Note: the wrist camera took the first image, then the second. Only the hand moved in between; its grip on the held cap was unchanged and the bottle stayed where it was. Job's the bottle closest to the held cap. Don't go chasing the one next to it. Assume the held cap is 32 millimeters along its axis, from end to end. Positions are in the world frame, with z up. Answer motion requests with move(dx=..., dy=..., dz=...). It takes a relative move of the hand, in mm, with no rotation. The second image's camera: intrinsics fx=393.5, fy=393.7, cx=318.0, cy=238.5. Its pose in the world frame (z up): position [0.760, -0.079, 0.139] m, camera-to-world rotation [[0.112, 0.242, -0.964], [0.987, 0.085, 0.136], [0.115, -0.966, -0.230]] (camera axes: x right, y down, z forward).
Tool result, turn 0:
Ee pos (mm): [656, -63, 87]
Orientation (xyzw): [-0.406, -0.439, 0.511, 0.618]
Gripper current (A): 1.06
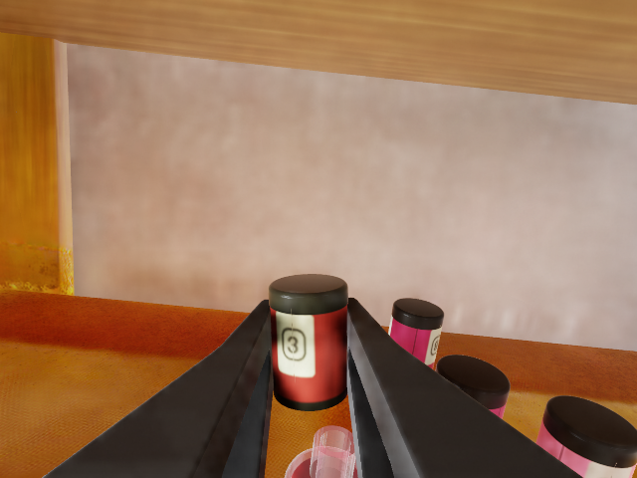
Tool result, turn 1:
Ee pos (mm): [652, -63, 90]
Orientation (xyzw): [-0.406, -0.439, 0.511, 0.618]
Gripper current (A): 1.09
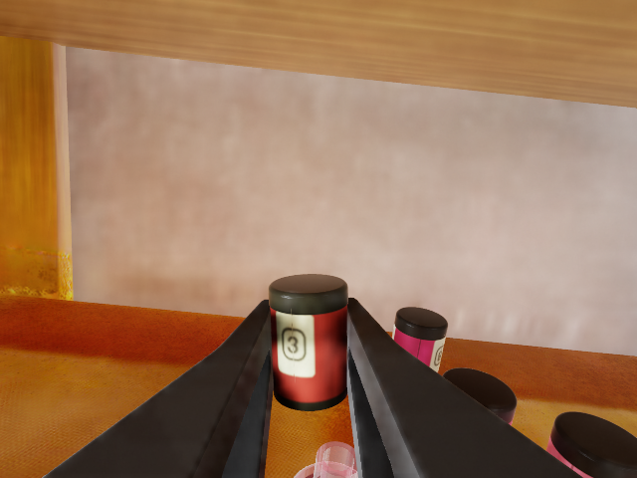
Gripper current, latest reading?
1.09 A
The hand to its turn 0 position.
move(dx=4, dy=0, dz=-3)
